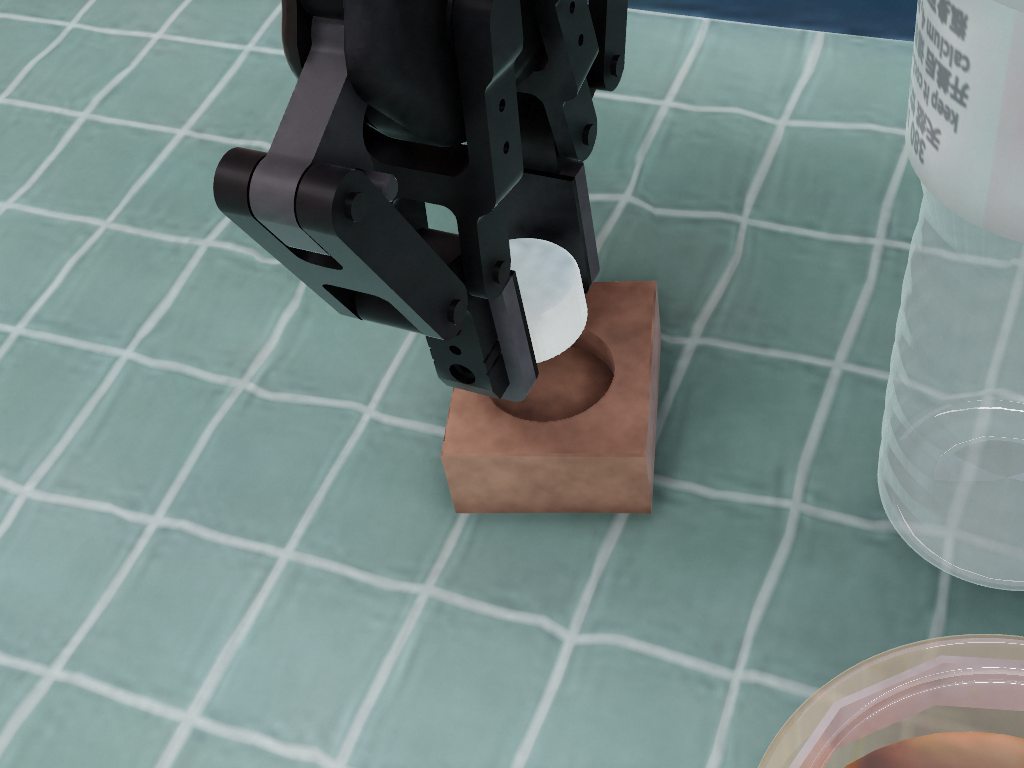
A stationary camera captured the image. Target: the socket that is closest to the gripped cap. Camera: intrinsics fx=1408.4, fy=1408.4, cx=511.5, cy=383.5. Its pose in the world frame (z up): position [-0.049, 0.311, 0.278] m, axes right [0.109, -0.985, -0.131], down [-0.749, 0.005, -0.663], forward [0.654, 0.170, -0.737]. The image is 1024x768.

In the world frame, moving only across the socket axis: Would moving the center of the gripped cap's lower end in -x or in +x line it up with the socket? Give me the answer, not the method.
-x

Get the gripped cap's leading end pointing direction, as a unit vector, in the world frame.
[-0.01, -0.03, -1.00]

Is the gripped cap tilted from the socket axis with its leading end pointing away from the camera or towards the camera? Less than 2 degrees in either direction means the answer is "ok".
ok

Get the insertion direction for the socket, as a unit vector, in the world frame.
[0.00, 0.00, -1.00]

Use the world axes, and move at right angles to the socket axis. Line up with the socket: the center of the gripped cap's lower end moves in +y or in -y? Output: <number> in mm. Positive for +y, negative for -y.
-4.2

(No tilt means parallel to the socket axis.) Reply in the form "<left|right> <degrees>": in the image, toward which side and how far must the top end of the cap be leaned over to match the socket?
right 2

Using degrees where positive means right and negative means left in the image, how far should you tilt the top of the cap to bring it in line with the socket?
2°

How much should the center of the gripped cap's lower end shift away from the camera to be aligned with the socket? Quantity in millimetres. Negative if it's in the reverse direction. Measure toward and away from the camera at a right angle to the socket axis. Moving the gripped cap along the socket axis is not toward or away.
-2.6

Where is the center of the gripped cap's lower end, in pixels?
[524, 320]

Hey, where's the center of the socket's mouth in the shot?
[548, 371]

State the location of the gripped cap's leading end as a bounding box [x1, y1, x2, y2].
[462, 276, 587, 366]

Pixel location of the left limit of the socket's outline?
[484, 382]

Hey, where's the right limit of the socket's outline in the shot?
[613, 360]

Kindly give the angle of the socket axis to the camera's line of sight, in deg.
43 degrees

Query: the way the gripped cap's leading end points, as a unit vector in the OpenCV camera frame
[0.16, 0.67, 0.72]

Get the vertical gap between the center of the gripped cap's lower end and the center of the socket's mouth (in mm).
16.4 mm

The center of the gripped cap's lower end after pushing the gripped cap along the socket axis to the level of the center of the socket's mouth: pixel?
[532, 366]

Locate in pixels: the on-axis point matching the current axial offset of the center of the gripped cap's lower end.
[541, 325]

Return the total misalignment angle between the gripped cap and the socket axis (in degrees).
2 degrees
